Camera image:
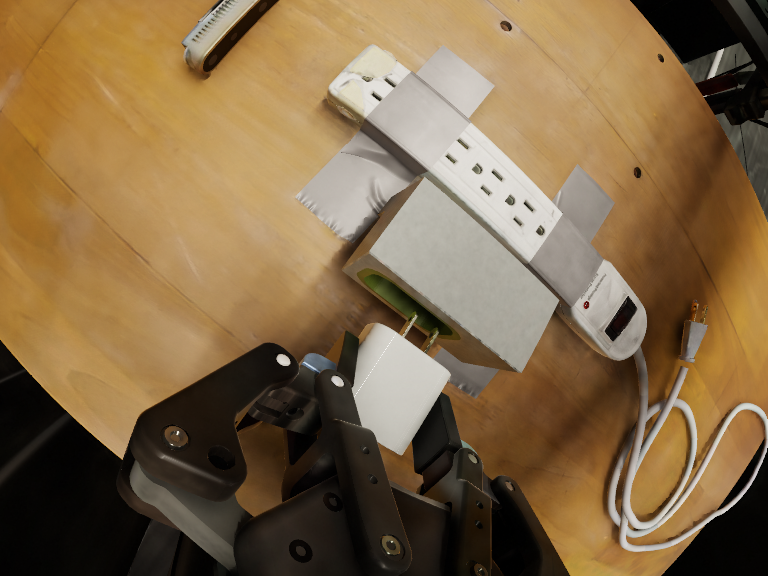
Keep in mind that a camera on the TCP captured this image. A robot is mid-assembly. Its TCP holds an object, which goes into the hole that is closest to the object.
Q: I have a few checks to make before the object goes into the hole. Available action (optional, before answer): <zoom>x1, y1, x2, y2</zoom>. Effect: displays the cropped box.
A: <zoom>300, 200, 520, 420</zoom>
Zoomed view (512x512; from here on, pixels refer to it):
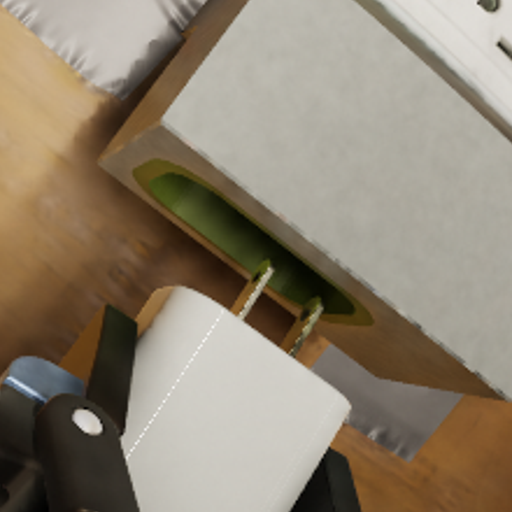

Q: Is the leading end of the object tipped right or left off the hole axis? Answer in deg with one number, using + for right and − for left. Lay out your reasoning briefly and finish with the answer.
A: Leading end at [295, 280]
50 mm back along its center line: [157, 499]
If it were straight, that would be at [151, 495]
The difference has a component of 6.7 px right
At about 5.35 px/mm, that's 6.7 / 5.35 = 1.3 mm
Its tail end leans asin(1.3 / 50) = 1° that way, so its leading end points left
Final answer: -1

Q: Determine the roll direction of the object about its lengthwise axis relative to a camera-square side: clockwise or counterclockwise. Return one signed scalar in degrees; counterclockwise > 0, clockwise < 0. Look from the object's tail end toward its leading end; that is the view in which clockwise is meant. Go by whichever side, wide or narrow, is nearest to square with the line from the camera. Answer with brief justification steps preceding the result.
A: Across its leading end, its midline runs from [267, 259] to [321, 301]
Square to the camera, that would run from [264, 261] to [325, 299]
So it's rolled about 19° clockwise
Final answer: -19

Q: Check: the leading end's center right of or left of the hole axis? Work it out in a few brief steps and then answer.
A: Leading end at [295, 280], hole at [250, 247]
Gap along the axis ≈ 1.0 mm
Pushed straight in, it lands at [297, 276]
Its miss has a component of 55.5 px right
Scale that way ≈ 5.05 px/mm
Offset = 55.5 / 5.05 = 11.0 mm
Final answer: Right

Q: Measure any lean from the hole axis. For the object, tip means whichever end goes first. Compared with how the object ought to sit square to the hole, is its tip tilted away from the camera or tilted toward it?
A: Away from the camera

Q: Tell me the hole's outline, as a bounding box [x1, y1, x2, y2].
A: [148, 172, 354, 314]

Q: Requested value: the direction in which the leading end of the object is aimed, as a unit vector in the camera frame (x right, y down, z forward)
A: [0.53, -0.79, 0.31]

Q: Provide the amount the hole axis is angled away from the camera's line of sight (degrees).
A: 76 degrees

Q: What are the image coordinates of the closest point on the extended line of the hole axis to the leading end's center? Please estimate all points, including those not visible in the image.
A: [247, 252]
